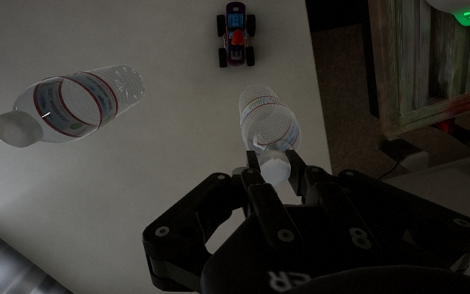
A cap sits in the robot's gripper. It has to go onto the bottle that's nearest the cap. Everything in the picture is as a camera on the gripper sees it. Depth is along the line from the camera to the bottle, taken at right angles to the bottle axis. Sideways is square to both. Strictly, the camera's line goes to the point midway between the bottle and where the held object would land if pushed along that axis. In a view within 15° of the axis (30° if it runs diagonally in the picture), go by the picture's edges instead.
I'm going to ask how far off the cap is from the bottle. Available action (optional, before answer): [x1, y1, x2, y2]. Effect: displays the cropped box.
[210, 90, 310, 190]
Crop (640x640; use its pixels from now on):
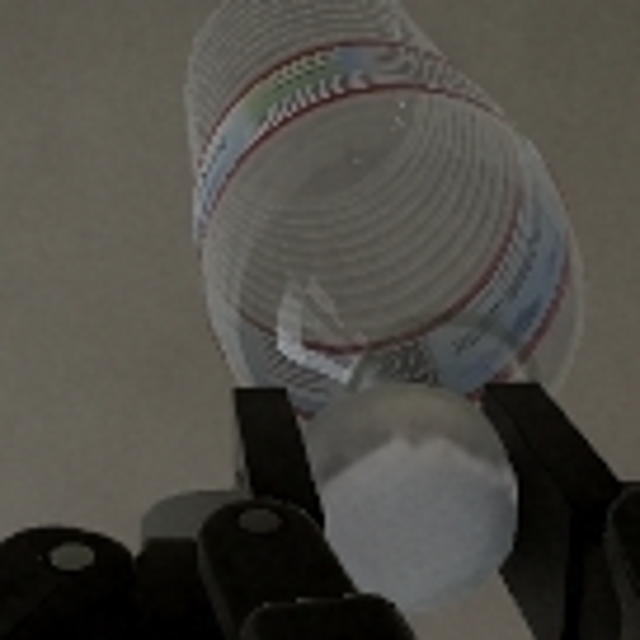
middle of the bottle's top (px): (458, 438)
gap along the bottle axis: 8.3 mm

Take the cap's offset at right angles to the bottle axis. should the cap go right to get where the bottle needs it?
yes

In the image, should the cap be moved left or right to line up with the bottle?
Right
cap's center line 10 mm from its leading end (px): (407, 522)
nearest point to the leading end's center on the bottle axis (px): (472, 471)
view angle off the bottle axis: 33.3°
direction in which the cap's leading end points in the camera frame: [-0.03, -0.47, 0.88]
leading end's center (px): (391, 477)
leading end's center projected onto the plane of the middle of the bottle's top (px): (380, 444)
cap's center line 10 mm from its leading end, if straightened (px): (406, 521)

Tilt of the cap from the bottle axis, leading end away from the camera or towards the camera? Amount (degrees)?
towards, 0.9°
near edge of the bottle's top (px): (433, 369)
